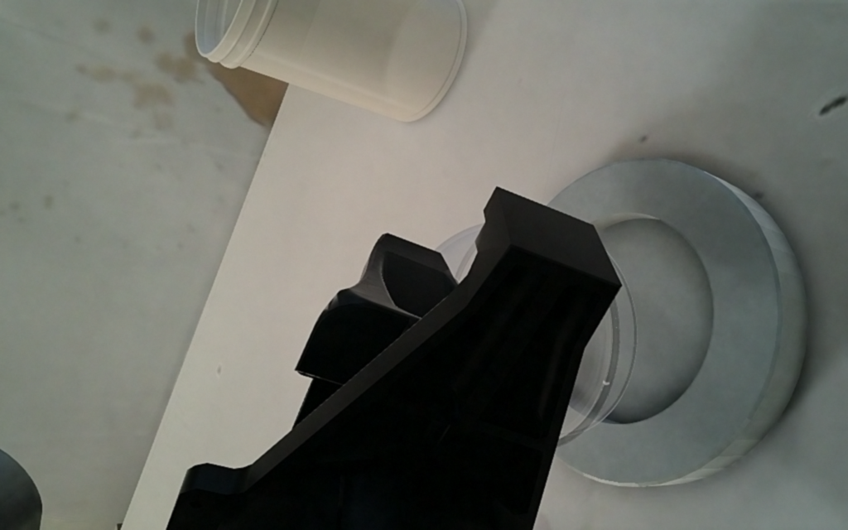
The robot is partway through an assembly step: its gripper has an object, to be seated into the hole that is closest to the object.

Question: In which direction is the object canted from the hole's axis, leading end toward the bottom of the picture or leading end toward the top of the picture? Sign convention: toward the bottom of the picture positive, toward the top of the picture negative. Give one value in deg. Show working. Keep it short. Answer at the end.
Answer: Leading end at [548, 329]
10 mm back along its center line: [530, 330]
If it were straight, that would be at [531, 327]
The difference has a component of 3.0 px toward the bottom of the picture
At about 2.64 px/mm, that's 3.0 / 2.64 = 1.1 mm
Its tail end leans asin(1.1 / 10) = 6° that way, so its leading end points toward the top of the picture
Final answer: -6
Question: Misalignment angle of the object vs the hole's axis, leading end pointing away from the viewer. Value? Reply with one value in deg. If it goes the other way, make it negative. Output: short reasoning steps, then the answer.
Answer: If it were straight, the object would be seen about 42° from end-on
It's seen about 42° from end-on
Its tail end leans 42 - 42 = 0°
Final answer: 0
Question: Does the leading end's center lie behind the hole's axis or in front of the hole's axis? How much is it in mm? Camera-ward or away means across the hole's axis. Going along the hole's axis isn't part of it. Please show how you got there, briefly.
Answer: Leading end at [548, 329], hole at [612, 315]
Gap along the axis ≈ 27.9 mm
Pushed straight in, it lands at [594, 336]
Its miss has a component of 14.3 px away from the viewer
Scale that way ≈ 2.01 px/mm
Offset = 14.3 / 2.01 = 7.1 mm
Final answer: 7.1 mm behind
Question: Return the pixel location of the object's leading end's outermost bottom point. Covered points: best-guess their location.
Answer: [540, 432]
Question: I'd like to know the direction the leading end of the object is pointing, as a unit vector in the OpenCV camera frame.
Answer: [0.80, 0.05, 0.60]
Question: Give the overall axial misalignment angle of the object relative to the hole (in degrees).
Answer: 7
